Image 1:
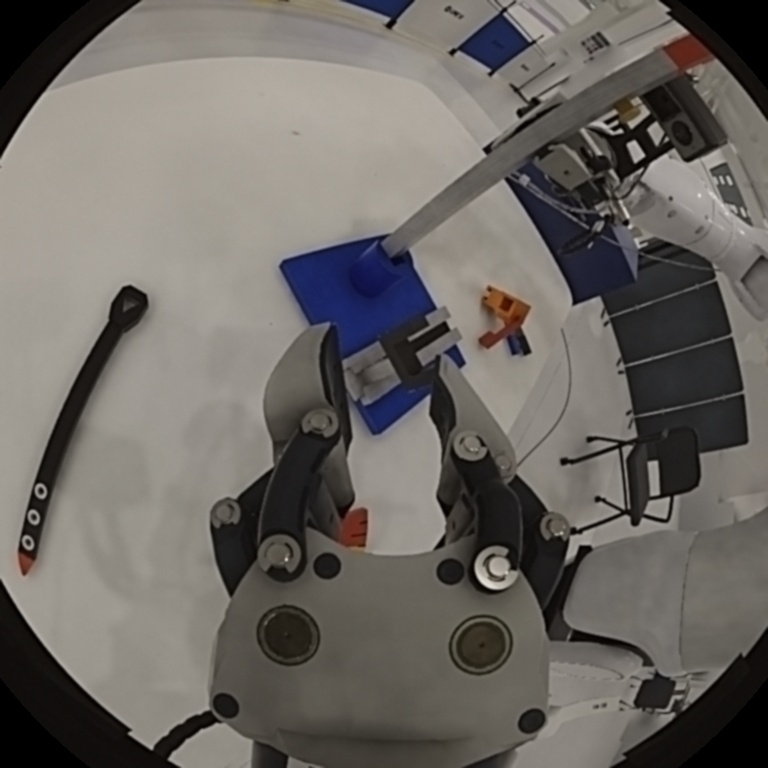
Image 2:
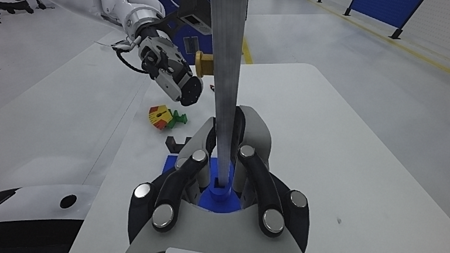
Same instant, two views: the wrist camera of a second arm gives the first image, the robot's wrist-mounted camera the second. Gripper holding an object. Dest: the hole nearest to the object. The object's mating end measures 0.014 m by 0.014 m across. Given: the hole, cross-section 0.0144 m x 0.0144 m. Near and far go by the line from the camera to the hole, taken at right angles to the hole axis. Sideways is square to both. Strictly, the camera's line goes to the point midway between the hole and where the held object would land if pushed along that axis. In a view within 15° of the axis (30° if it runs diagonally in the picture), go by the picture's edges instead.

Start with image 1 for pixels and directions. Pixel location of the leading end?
(390, 249)
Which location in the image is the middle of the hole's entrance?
(395, 255)
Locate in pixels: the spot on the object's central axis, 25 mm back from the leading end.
(412, 231)
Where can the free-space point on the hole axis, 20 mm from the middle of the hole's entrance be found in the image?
(412, 242)
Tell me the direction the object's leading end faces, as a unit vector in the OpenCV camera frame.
[-0.59, 0.25, 0.77]
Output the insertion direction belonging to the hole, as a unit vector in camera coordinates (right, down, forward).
[-0.58, 0.22, 0.79]
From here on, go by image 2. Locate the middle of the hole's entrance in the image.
(219, 182)
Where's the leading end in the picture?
(223, 181)
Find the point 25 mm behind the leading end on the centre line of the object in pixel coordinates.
(223, 174)
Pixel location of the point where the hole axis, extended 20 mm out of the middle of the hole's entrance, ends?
(219, 177)
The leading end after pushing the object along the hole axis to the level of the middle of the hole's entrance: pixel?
(223, 181)
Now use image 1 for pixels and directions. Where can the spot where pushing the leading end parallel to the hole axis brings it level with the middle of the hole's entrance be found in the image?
(389, 250)
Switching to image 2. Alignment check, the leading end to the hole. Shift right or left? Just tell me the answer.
Left
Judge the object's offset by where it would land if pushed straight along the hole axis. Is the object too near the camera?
No
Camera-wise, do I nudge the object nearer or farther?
nearer
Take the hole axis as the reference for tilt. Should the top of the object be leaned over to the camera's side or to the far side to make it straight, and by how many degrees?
To the far side, 1.8 degrees.
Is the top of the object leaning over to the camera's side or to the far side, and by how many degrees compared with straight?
To the camera's side, 1.8 degrees.
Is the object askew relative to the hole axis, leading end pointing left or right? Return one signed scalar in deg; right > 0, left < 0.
-0.8
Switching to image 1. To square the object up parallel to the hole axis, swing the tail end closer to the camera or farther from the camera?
Closer
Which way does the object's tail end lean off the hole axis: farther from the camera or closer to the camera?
Farther
